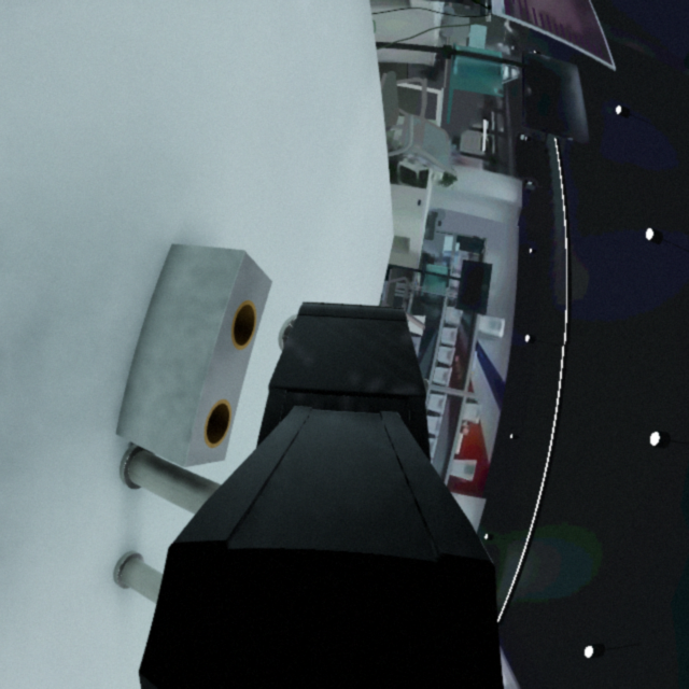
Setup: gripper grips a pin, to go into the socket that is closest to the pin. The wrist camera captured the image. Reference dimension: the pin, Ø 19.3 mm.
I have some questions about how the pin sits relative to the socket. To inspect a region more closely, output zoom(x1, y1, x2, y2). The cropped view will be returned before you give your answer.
zoom(180, 270, 320, 410)
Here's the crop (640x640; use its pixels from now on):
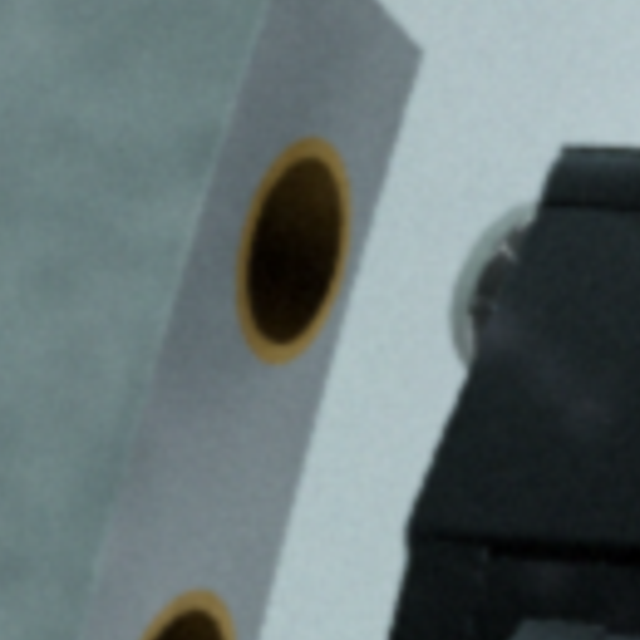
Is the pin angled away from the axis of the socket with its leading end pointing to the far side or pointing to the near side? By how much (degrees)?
26° to the far side
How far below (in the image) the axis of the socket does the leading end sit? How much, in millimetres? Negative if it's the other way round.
-0.6
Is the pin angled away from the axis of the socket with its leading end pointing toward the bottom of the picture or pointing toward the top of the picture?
up
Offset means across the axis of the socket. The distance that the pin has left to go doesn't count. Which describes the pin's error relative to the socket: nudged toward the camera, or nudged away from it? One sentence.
It's nudged toward the camera.
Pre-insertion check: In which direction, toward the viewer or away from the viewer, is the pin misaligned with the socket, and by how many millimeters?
Toward the viewer, 8.7 mm
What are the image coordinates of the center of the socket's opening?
[296, 251]
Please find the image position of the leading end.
[527, 292]
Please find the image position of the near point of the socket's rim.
[250, 242]
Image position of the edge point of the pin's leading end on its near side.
[458, 268]
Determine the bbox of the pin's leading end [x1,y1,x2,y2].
[447, 196, 602, 386]
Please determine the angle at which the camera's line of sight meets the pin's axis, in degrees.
46
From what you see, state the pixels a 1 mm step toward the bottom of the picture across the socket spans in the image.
9.3
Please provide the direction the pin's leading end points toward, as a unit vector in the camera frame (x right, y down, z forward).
[-0.73, -0.35, 0.59]
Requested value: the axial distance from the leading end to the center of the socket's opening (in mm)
30.2
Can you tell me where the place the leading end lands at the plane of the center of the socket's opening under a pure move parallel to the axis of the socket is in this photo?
[259, 237]
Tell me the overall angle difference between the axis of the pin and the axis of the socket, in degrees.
28
